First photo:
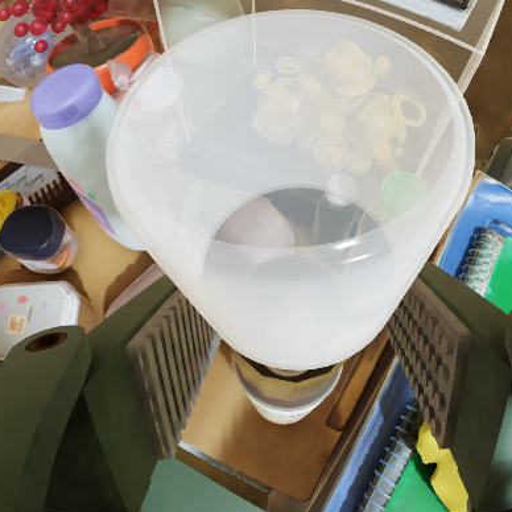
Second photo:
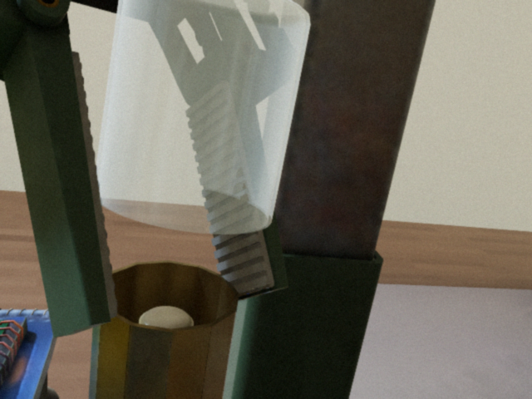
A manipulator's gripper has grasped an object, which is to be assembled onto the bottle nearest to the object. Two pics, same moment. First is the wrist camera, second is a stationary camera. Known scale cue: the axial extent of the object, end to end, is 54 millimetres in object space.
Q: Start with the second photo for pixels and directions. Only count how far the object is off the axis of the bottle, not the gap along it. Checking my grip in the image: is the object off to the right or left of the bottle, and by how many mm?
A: Right, 1.6 mm
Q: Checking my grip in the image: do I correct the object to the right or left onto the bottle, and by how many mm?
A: Left, 1.6 mm
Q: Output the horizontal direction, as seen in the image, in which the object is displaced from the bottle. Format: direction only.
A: right
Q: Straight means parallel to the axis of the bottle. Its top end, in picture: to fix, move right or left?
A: left
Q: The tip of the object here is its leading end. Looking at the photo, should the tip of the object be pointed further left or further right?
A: It should be pointed further right.
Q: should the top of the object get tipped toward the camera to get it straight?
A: yes
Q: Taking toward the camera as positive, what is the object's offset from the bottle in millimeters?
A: 3.0 mm
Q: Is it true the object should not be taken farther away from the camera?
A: No
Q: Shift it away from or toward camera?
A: Away
